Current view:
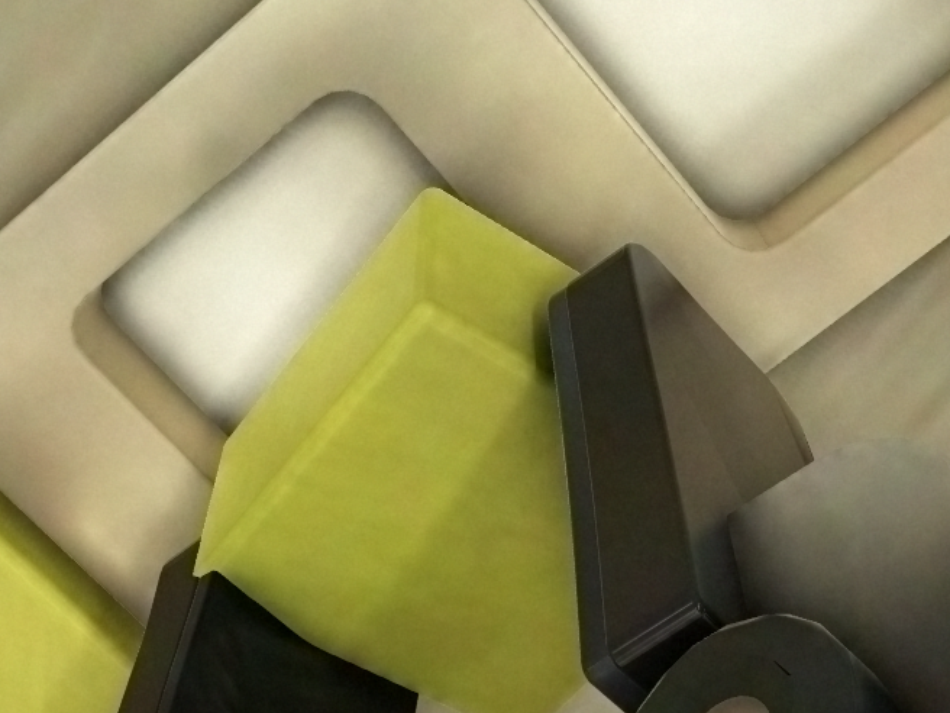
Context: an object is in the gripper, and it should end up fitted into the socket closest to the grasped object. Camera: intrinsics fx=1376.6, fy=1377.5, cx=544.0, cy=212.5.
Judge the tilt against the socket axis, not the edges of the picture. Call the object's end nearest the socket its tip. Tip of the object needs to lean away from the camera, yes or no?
Yes
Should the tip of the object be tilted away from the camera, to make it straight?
Yes
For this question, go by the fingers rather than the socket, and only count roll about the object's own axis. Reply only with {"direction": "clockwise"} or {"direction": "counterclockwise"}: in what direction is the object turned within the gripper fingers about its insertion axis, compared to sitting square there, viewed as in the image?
{"direction": "counterclockwise"}
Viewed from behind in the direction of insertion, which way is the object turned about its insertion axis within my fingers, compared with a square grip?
Anticlockwise
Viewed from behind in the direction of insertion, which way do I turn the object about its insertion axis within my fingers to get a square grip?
Clockwise
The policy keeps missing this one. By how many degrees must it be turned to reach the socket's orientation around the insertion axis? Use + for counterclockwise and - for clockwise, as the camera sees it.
-15°
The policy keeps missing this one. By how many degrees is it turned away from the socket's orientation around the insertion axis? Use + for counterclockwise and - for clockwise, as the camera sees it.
15°
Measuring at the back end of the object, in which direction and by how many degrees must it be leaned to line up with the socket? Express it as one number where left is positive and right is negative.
+3°
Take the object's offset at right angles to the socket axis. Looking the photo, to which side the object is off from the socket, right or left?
Right
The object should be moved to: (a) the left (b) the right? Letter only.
a
